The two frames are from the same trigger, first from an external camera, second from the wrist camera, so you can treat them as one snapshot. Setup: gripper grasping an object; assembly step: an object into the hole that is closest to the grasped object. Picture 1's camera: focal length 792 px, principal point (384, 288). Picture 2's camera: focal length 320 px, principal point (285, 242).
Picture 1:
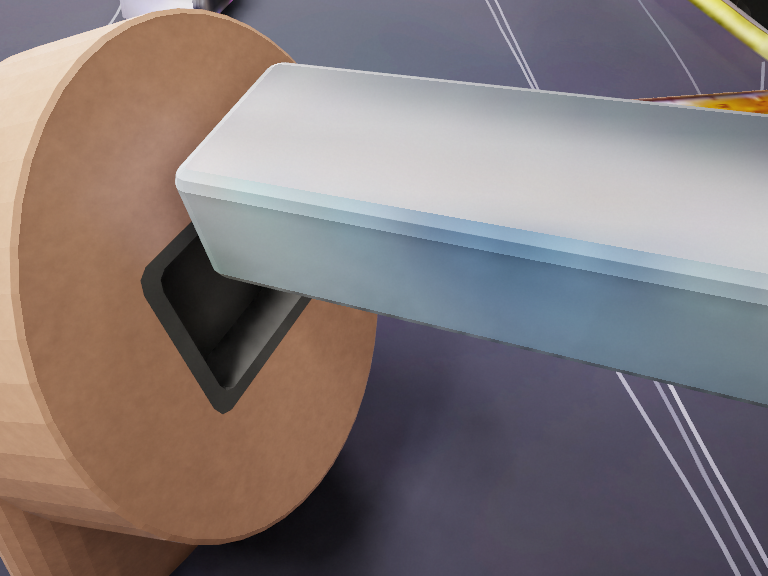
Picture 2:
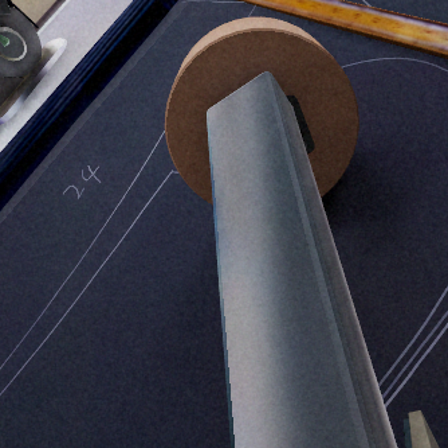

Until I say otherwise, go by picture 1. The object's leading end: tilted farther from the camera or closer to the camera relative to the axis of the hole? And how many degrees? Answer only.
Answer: closer, 5 degrees
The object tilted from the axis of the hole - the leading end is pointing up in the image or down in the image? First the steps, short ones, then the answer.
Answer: Leading end at (241, 166)
50 mm back along its center line: (462, 204)
If it were straight, that would be at (455, 133)
The difference has a component of 70.5 px down in the image
At about 5.5 px/mm, that's 70.5 / 5.5 = 12.8 mm
Its tail end leans asin(12.8 / 50) = 15° that way, so its leading end points up in the image
=> up
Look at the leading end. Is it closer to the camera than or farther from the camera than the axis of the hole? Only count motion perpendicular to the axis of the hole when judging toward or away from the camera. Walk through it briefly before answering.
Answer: Picture 1: leading end at (241, 166), hole at (247, 275)
Picture 2: leading end at (249, 108), hole at (265, 141)
Let g be the gap along the axis, d the offset away from picture 1's camera, and s the offset downward in picture 1
s ≈ -24.3 mm
In picture 1 it looks 0.2 mm out along the axis: 0.76 g + 0.64 d + 0.05 s = 0.2
In picture 2 it looks -5.0 mm across the axis (right is positive): 0.97 d - 0.25 s = -5.0
Solving: g = 11.5 mm, d = -11.4 mm
=> closer
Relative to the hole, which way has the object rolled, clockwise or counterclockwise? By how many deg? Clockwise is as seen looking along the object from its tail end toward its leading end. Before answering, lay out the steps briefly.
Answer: Across its leading end, its midline runs from (221, 113) to (258, 213)
Matched to the hole, that would run from (226, 108) to (253, 218)
So it's rolled about 9° counterclockwise
=> counterclockwise, 9 degrees
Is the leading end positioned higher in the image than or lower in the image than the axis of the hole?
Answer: higher
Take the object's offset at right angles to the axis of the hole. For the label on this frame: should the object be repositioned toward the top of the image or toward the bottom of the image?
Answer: Bottom
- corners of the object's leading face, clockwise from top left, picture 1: (270, 60), (299, 158), (211, 274), (165, 175)
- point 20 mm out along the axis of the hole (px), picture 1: (317, 271)
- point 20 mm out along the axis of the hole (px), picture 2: (268, 156)
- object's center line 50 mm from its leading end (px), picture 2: (262, 173)
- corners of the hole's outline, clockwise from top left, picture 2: (219, 134), (289, 100), (308, 148), (245, 177)
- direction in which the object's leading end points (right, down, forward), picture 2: [-0.18, -0.83, 0.53]
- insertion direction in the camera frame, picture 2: [-0.13, -0.66, 0.74]
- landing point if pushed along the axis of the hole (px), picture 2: (248, 100)
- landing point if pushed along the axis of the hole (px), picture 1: (199, 172)
